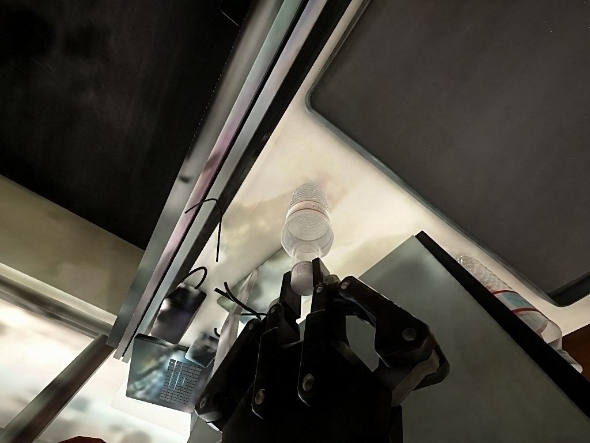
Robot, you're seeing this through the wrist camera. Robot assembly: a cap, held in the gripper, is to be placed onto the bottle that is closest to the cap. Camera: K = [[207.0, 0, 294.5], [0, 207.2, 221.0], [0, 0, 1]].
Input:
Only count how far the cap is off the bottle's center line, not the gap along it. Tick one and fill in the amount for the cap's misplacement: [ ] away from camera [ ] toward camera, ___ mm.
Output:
Away from camera, 3.7 mm
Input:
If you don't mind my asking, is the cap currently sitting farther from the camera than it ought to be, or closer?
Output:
farther
